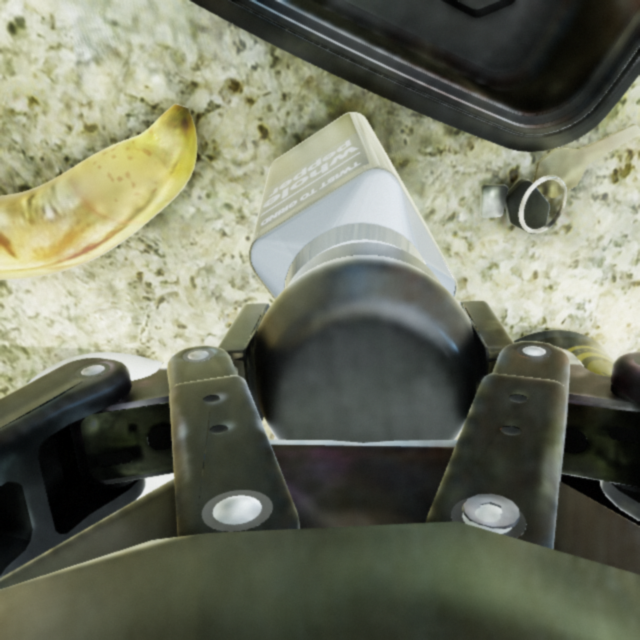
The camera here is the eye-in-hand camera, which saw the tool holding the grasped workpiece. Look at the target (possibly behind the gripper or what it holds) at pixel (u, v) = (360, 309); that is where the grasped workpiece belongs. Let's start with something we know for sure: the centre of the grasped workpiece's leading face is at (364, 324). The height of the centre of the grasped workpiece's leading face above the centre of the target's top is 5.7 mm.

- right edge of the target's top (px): (435, 296)

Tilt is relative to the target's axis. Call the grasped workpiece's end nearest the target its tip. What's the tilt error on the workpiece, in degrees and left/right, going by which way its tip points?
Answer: 4° right

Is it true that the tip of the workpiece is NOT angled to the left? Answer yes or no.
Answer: yes

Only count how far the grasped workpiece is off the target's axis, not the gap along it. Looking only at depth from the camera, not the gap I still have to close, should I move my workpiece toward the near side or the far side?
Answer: Toward the near side.

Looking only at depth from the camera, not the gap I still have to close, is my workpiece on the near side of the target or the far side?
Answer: It's on the far side.

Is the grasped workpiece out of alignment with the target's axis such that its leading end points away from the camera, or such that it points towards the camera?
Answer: away
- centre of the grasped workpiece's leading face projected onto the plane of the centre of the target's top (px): (362, 315)
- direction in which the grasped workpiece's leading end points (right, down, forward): [0.06, -0.38, 0.92]
